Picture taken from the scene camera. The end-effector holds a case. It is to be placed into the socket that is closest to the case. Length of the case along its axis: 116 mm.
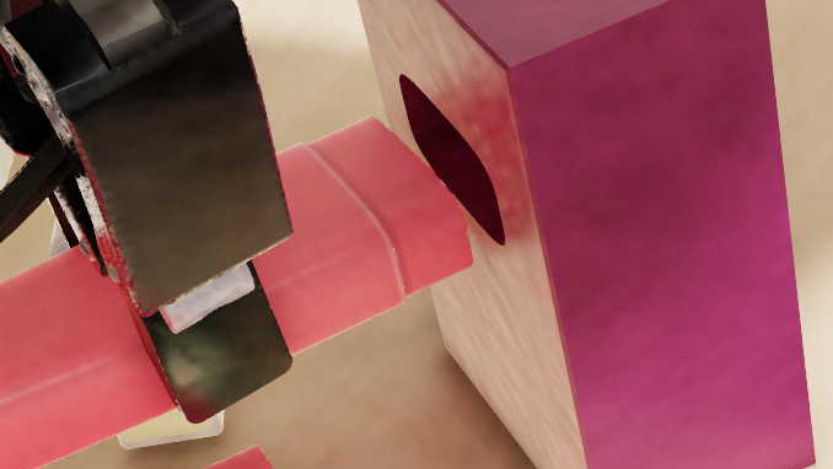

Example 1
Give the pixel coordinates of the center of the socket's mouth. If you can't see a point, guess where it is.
(450, 157)
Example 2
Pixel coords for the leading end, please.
(419, 188)
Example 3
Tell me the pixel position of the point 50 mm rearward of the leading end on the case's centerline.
(181, 298)
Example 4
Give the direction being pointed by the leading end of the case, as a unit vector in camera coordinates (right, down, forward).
[0.87, -0.41, 0.29]
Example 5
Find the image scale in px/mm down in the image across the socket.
5.5
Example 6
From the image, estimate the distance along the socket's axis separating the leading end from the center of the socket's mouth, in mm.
4.0 mm
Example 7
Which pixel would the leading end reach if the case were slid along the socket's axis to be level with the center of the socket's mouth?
(438, 180)
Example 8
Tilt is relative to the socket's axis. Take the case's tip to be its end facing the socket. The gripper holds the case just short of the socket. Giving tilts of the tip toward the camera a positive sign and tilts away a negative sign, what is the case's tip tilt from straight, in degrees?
-3.4°
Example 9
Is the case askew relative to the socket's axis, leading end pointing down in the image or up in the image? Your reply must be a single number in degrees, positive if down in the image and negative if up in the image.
-1.4
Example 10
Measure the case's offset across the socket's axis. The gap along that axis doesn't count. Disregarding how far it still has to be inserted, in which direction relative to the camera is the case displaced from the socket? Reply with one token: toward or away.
away
